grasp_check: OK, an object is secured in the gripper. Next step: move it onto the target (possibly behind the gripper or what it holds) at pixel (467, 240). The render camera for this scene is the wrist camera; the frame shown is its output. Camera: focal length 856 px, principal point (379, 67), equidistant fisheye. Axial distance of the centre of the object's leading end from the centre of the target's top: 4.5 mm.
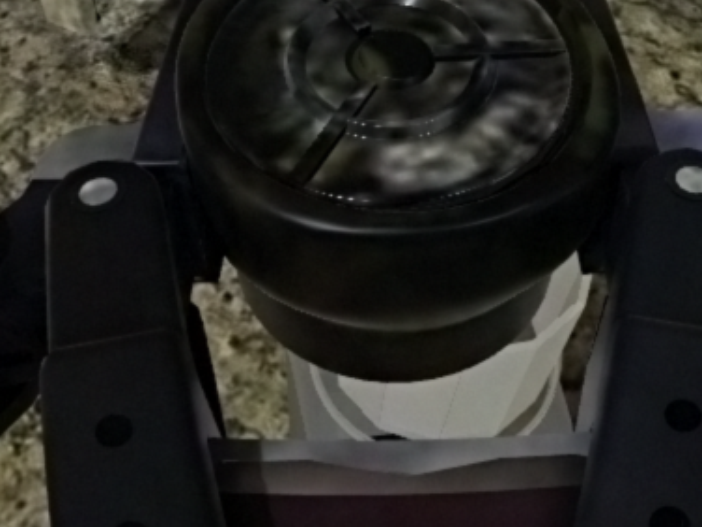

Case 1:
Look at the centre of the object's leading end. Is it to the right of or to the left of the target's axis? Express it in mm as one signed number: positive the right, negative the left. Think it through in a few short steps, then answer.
Leading end at (393, 243), target at (467, 240)
Gap along the axis ≈ 4.5 mm
Pushed straight on, it lands at (391, 260)
Its miss has a component of 71.3 px to the left
Scale that way ≈ 6.53 px/mm
Offset = 71.3 / 6.53 = 10.9 mm
Final answer: -10.9

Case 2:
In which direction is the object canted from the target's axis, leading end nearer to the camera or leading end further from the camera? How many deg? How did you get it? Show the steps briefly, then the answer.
Leading end at (393, 243)
30 mm back along its center line: (391, 105)
If it were straight, that would be at (411, 104)
The difference has a component of 4.2 px nearer to the camera
At about 6.07 px/mm, that's 4.2 / 6.07 = 0.7 mm
Its back end leans asin(0.7 / 30) = 1° that way, so its leading end points further from the camera
Final answer: Further, 1°

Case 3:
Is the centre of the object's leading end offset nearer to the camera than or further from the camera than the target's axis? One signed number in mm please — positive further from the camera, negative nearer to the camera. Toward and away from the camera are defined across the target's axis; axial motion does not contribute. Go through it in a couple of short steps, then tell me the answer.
Leading end at (393, 243), target at (467, 240)
Gap along the axis ≈ 4.5 mm
Pushed straight on, it lands at (391, 260)
Its miss has a component of 33.7 px nearer to the camera
Scale that way ≈ 5.39 px/mm
Offset = 33.7 / 5.39 = 6.3 mm
Final answer: -6.3
